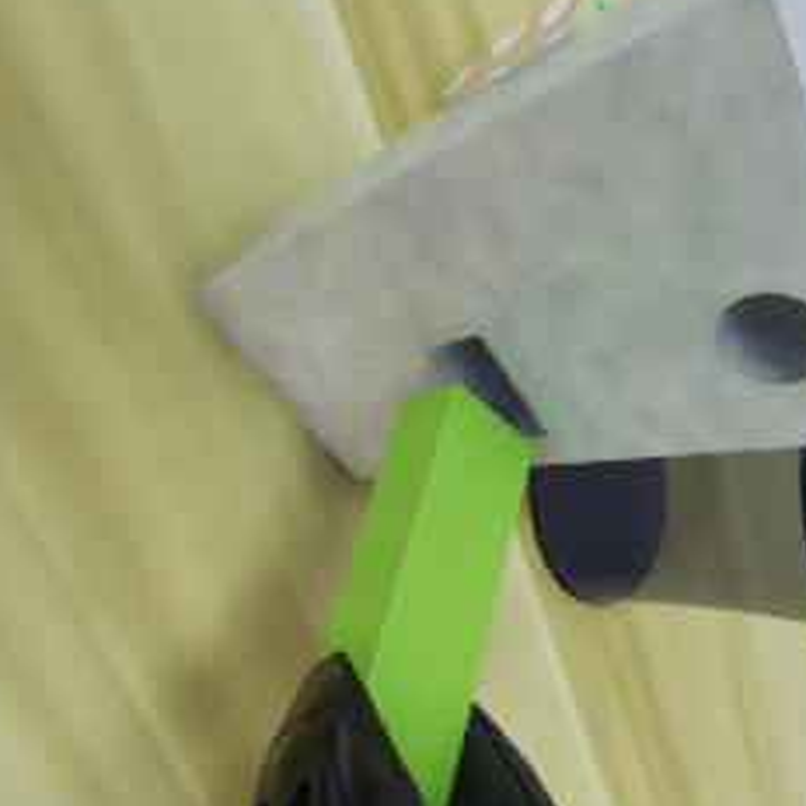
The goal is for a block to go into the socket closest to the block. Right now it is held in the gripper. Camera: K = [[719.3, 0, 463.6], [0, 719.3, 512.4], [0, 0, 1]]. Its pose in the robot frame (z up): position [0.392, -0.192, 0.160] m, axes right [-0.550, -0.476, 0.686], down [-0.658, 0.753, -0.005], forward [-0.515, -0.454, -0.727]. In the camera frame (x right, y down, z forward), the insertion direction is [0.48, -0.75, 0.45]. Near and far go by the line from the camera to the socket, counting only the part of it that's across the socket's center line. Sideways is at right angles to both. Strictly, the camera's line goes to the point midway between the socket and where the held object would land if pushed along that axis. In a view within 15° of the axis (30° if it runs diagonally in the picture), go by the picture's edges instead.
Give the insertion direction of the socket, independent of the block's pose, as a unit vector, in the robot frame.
[0.00, -1.00, 0.00]
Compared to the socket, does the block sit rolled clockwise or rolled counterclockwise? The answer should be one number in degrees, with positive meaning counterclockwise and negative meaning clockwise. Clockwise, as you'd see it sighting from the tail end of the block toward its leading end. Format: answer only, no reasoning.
-1
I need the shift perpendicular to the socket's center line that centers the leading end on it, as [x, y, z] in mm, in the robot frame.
[2.7, 0.0, 3.5]
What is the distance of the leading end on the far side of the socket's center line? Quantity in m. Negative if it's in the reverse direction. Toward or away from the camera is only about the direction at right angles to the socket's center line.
+0.0044
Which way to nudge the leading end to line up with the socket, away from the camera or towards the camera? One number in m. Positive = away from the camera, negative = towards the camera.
-0.0044
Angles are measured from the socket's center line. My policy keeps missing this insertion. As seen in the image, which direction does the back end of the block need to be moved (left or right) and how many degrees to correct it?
Left, 17 degrees
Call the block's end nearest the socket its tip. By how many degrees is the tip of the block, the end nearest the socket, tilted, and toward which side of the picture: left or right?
17° to the left
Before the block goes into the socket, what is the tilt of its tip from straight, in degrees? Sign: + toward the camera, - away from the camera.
+5°
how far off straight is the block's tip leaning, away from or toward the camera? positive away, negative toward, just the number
-5°
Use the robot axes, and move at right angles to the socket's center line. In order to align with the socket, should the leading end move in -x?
No
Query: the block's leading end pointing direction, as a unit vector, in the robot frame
[0.28, -0.96, -0.08]
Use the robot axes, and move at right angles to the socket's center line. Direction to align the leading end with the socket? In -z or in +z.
+z
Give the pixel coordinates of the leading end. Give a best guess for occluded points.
(470, 420)
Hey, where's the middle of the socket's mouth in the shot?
(485, 393)
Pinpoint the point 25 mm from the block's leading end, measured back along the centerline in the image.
(436, 540)
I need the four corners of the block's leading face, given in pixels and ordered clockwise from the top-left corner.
(402, 394), (458, 380), (535, 445), (480, 453)
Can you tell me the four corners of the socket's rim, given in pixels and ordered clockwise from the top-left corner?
(422, 349), (479, 334), (548, 435), (491, 442)
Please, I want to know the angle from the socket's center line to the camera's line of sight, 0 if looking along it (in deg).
54
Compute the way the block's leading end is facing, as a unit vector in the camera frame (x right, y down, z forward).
[0.24, -0.91, 0.35]
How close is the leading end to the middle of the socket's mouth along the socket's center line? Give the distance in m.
0.0041 m
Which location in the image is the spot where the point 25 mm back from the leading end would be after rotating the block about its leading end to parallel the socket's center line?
(403, 519)
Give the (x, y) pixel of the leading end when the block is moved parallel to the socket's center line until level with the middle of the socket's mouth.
(480, 405)
